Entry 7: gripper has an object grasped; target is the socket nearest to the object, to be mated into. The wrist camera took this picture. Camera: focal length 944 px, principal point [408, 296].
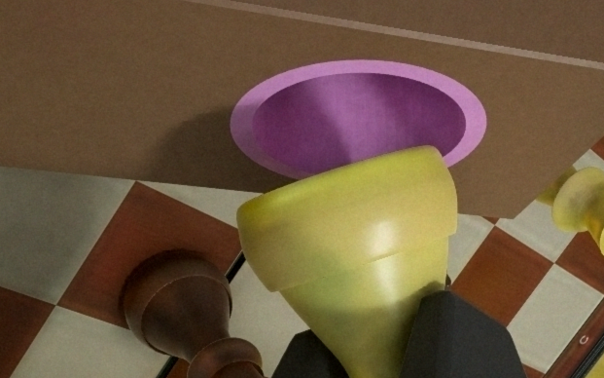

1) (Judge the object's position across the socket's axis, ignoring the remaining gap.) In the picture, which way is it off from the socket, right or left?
left
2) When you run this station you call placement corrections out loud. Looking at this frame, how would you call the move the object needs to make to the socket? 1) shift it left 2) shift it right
2
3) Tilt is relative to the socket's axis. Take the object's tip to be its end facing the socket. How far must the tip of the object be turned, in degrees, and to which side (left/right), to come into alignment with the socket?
17 degrees, right
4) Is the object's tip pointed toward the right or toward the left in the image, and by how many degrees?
Toward the left, 17°
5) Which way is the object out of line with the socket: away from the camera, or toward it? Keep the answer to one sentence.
It is out of line toward the camera.
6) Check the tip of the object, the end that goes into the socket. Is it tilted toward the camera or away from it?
Toward the camera
